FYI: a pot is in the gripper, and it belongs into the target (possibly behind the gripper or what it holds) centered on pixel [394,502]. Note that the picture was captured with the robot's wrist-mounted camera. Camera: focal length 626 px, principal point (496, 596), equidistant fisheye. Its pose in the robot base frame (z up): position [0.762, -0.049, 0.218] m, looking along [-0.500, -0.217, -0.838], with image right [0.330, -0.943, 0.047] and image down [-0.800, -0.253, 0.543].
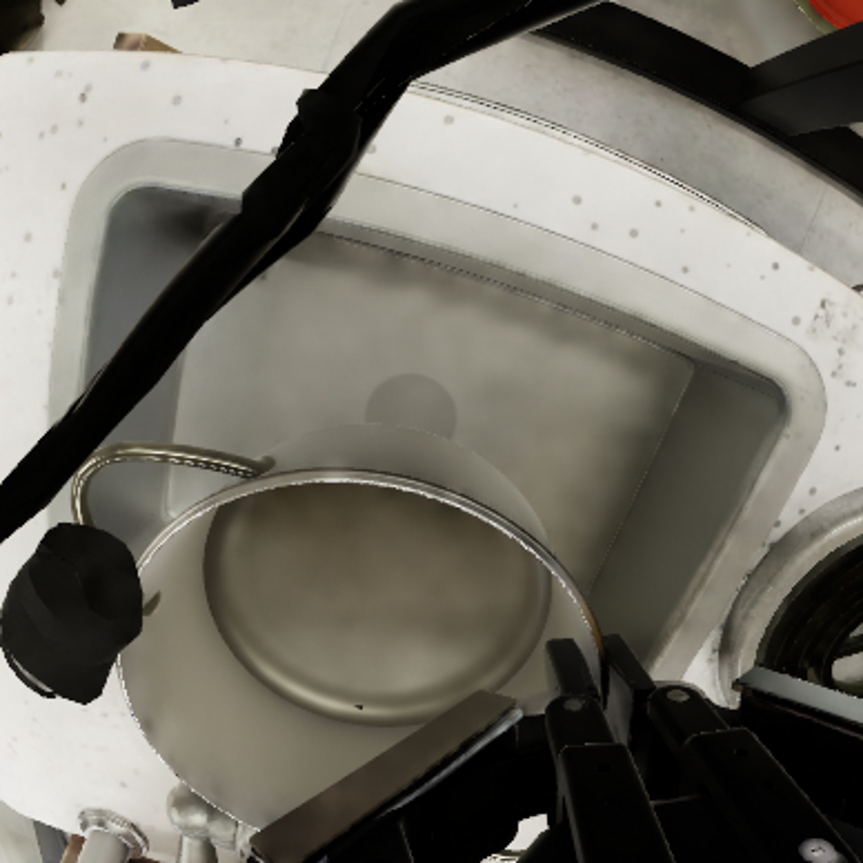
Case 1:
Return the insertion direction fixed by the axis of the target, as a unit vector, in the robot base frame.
[0.00, 0.00, -1.00]
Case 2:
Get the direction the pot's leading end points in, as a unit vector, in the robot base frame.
[-0.01, 0.01, -1.00]
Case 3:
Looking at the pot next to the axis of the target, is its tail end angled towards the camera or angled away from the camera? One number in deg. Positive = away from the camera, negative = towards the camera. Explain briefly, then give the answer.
Leading end at (375, 586)
50 mm back along its center line: (357, 685)
If it were straight, that would be at (355, 686)
The difference has a component of 1.2 px towards the camera
At about 2.78 px/mm, that's 1.2 / 2.78 = 0.4 mm
Its tail end leans asin(0.4 / 50) = 0° that way
Answer: 0
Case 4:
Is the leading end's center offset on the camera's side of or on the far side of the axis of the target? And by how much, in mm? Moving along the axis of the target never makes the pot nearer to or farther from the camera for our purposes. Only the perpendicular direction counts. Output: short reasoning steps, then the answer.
Leading end at (375, 586), target at (394, 502)
Gap along the axis ≈ 6.9 mm
Pushed straight in, it lands at (377, 575)
Its miss has a component of 75.1 px away from the camera
Scale that way ≈ 2.67 px/mm
Offset = 75.1 / 2.67 = 28.1 mm
Answer: Far side, 28.1 mm
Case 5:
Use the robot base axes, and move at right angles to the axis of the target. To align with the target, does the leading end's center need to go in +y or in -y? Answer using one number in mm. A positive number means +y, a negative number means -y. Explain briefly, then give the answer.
Move right ≈ -0.2 mm, along [0.05, -1.00, 0.00]
Move away from the camera ≈ -28.1 mm, along [-1.00, -0.05, 0.00]
y: -0.2 × -1.0 + -28.1 × -0.05 = 1.6 mm
Answer: 1.6
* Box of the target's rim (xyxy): [80, 180, 803, 742]
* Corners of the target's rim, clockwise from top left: (114, 180), (803, 396), (607, 742), (80, 609)
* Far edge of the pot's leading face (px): (352, 699)
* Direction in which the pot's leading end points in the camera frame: [-0.06, -0.54, 0.84]
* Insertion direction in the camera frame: [-0.05, -0.54, 0.84]
